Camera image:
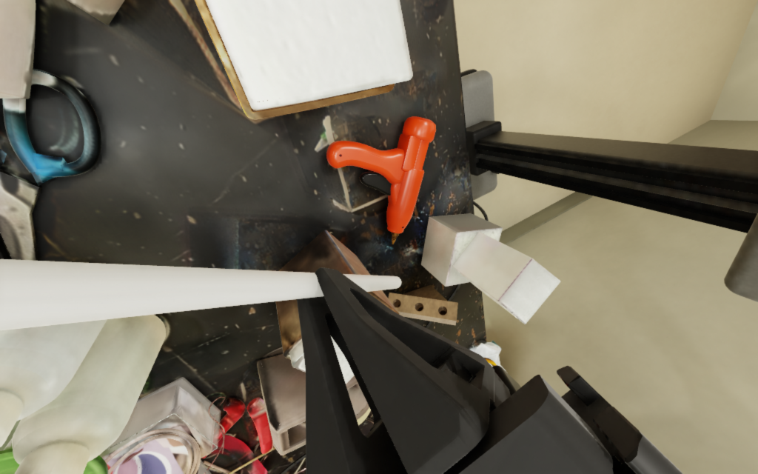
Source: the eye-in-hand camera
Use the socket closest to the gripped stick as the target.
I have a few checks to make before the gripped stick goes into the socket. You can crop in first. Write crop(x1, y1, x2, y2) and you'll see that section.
crop(370, 230, 470, 330)
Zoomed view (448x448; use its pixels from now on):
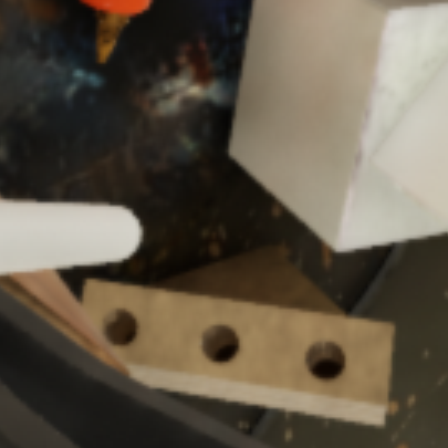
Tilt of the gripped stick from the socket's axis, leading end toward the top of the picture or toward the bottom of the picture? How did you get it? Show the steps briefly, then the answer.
Leading end at [115, 233]
50 mm back along its center line: [20, 236]
If it were straight, that would be at [56, 156]
The difference has a component of 74.0 px toward the bottom of the picture
At about 6.46 px/mm, that's 74.0 / 6.46 = 11.5 mm
Its rear end leans asin(11.5 / 50) = 13° that way, so its leading end points toward the top of the picture
So: Up
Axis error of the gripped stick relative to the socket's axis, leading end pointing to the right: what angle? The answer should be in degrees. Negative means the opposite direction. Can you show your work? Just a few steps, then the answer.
Leading end at [115, 233]
50 mm back along its center line: [20, 236]
If it were straight, that would be at [56, 156]
The difference has a component of 39.2 px to the left
At about 6.46 px/mm, that's 39.2 / 6.46 = 6.1 mm
Its rear end leans asin(6.1 / 50) = 7° that way, so its leading end points to the right
So: 7
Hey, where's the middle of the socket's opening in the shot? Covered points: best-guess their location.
[219, 343]
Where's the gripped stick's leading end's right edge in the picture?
[142, 231]
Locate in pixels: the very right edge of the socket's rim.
[239, 342]
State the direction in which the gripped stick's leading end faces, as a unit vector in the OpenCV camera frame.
[0.34, 0.15, 0.93]
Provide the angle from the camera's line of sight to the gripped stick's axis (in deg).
17°
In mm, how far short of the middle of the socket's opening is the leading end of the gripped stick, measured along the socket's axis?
Can't tell exactly when looking along the axis: probably 107 to 145 mm. A side view would settle it.
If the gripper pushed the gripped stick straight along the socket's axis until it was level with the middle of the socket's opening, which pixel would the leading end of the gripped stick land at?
[200, 344]
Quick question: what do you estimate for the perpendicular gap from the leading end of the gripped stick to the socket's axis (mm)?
5.6 mm
